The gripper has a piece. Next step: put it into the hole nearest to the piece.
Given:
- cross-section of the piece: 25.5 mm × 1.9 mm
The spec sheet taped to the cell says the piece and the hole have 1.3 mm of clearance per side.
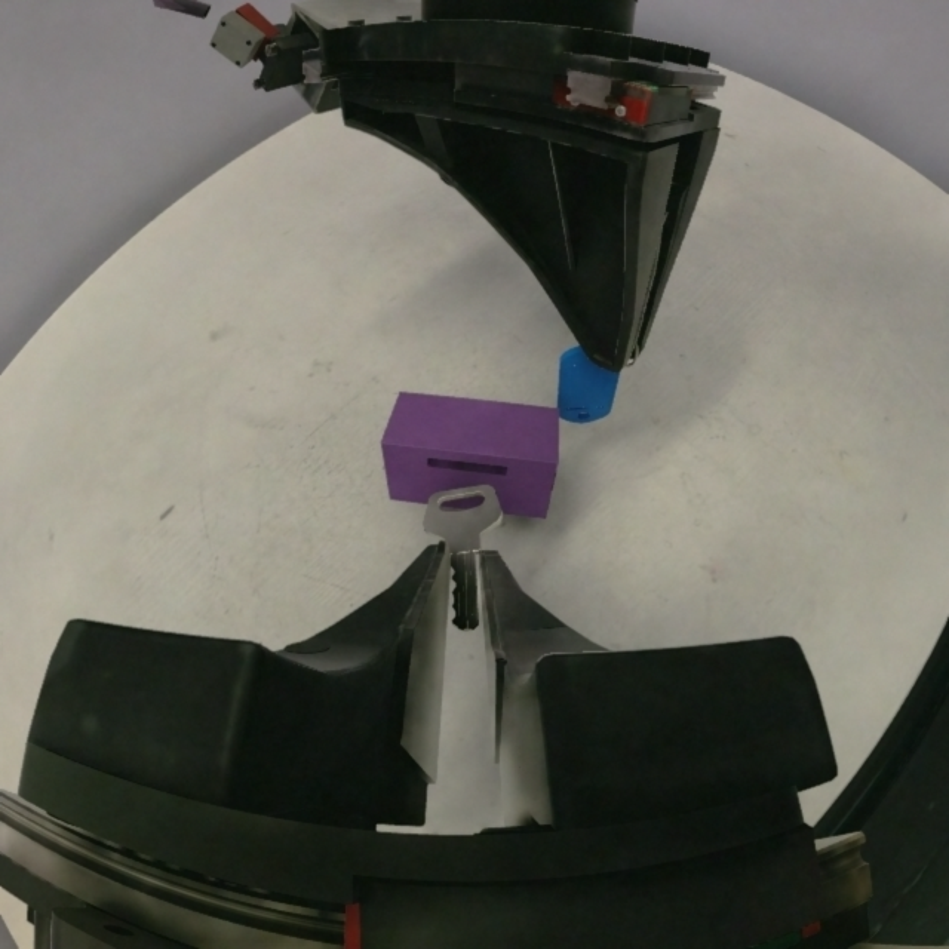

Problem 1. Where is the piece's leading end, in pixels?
(461, 489)
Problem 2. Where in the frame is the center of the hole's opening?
(467, 466)
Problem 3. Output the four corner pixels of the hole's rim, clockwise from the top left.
(427, 457), (507, 466), (506, 475), (427, 466)
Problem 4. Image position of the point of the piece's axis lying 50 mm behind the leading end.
(465, 629)
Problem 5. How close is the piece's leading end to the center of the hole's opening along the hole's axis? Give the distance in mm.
12 mm
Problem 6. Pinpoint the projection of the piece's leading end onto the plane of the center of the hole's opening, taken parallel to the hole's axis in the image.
(466, 462)
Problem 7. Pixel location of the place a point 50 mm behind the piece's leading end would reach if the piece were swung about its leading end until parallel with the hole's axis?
(434, 629)
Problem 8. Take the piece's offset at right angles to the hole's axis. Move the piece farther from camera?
Yes
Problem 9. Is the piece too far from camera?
No
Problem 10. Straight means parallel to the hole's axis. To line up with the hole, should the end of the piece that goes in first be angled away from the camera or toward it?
toward
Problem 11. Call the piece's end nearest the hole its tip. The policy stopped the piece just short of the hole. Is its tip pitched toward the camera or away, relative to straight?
Its tip is pitched away from the camera.
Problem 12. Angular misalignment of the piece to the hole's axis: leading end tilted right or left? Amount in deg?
left, 9°
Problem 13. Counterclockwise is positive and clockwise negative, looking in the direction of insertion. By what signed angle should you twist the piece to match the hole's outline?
-13°
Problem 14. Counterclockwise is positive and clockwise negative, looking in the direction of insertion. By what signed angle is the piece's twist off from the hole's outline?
+13°
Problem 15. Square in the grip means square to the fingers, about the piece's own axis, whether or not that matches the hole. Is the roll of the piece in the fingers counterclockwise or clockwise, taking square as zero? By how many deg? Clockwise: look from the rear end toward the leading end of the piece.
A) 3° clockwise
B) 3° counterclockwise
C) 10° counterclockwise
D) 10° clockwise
C
